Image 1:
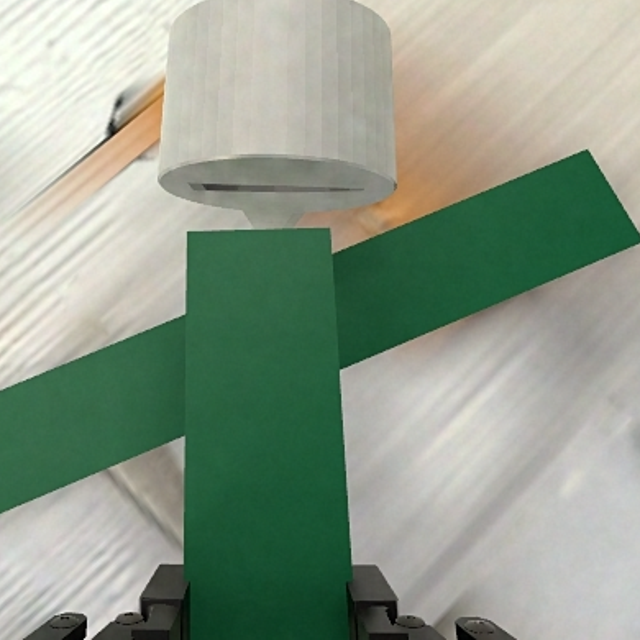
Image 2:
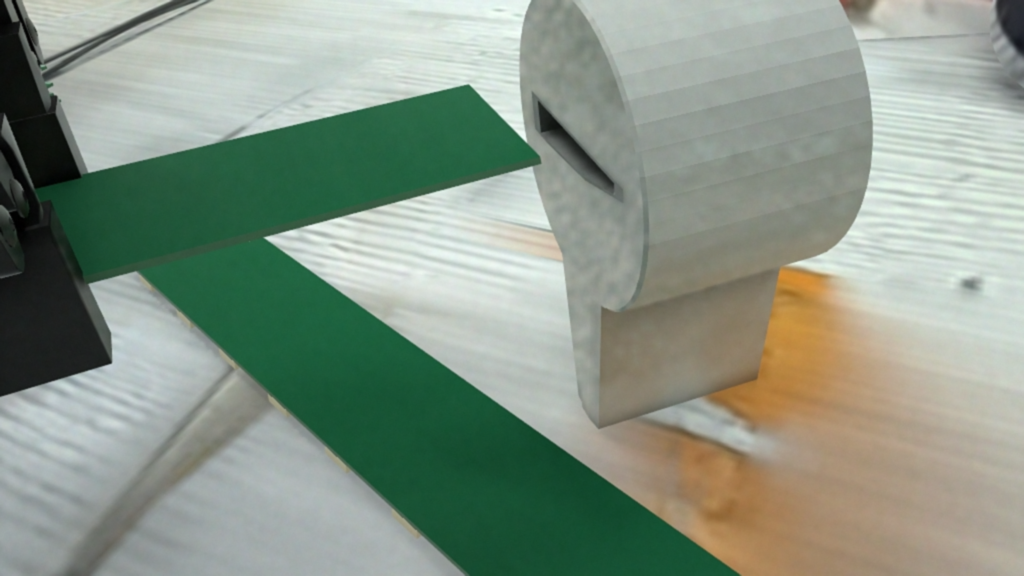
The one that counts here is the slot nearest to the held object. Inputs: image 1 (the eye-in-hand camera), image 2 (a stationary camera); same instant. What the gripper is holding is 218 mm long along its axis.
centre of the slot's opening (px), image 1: (275, 189)
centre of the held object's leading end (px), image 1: (258, 229)
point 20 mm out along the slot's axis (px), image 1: (273, 278)
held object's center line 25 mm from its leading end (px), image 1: (261, 352)
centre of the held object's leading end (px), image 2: (503, 126)
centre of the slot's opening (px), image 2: (573, 154)
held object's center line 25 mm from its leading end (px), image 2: (353, 163)
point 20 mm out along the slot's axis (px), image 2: (457, 182)
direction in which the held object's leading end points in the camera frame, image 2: [0.92, -0.28, 0.26]
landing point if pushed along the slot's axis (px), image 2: (563, 112)
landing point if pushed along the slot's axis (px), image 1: (259, 182)
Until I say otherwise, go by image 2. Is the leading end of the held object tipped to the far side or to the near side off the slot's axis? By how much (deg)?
3.0 degrees to the far side
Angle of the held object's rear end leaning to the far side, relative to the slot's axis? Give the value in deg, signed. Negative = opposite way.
-3.0
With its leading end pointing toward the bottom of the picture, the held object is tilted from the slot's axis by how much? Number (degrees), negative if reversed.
-1.1
